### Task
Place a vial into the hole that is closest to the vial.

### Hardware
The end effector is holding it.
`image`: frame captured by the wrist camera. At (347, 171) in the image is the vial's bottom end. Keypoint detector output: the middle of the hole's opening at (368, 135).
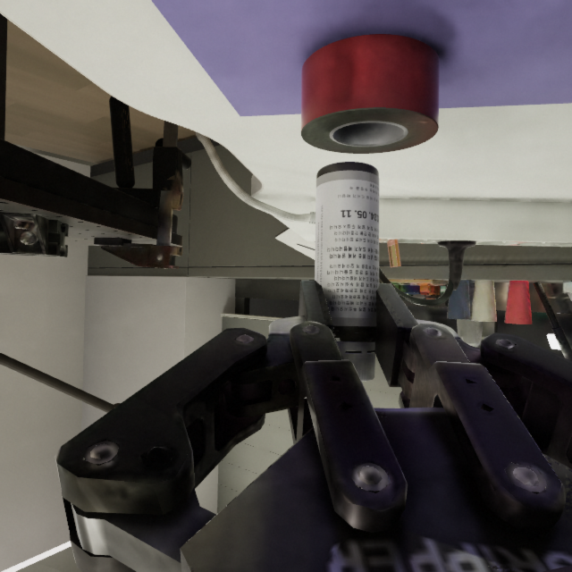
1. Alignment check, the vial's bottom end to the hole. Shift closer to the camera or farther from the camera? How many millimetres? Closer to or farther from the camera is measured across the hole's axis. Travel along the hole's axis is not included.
farther, 3.1 mm
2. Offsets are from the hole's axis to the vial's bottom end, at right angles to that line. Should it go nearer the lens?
No
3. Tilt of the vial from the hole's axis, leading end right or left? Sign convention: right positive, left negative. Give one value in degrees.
-1
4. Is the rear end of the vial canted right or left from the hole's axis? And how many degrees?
right, 1°
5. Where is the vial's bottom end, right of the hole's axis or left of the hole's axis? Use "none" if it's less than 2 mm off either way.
left
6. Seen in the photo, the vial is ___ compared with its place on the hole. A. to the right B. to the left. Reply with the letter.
B
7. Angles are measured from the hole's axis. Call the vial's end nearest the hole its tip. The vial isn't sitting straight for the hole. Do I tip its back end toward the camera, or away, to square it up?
Away
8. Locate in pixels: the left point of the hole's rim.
(333, 136)
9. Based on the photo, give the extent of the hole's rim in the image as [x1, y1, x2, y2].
[333, 122, 403, 145]
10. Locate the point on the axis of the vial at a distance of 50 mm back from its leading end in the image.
(346, 301)
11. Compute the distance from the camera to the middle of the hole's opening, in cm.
18.5 cm
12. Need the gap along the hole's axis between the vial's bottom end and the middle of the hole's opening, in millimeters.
14.6 mm
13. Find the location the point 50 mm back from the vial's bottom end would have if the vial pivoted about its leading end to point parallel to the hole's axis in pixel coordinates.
(344, 301)
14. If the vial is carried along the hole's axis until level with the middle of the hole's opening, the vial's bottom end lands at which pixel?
(348, 133)
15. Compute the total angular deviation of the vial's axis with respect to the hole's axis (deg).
5°
